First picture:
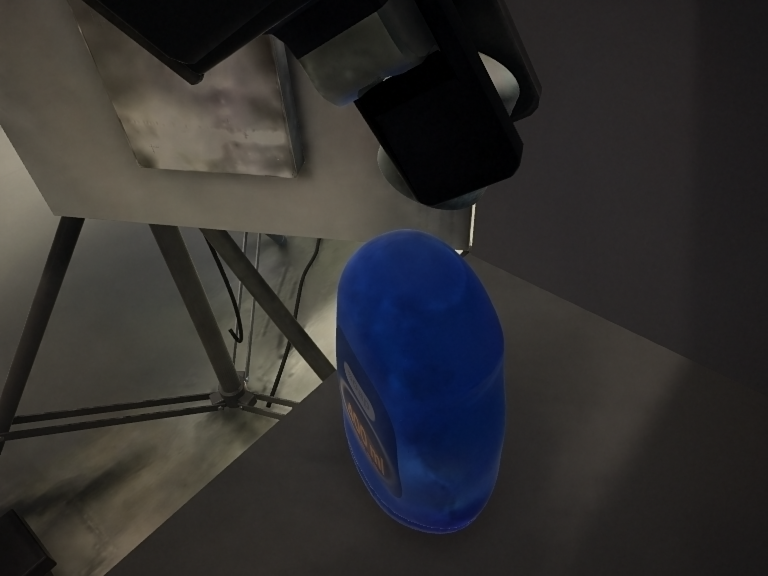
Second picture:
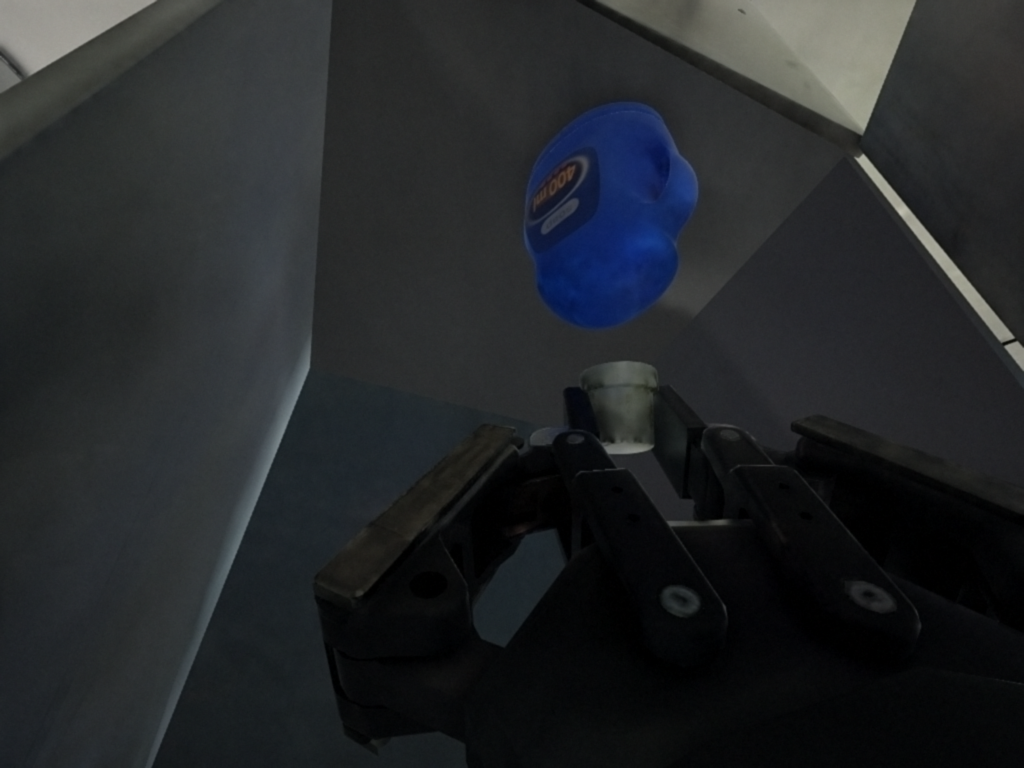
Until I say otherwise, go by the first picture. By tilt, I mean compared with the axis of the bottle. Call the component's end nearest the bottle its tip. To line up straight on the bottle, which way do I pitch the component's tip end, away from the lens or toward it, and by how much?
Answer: Toward the lens, 3.5°
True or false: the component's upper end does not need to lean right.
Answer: true
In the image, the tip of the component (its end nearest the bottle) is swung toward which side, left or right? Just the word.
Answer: left
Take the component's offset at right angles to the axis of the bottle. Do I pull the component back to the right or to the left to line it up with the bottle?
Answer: left
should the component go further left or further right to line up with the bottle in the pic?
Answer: further left
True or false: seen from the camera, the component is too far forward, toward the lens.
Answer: True
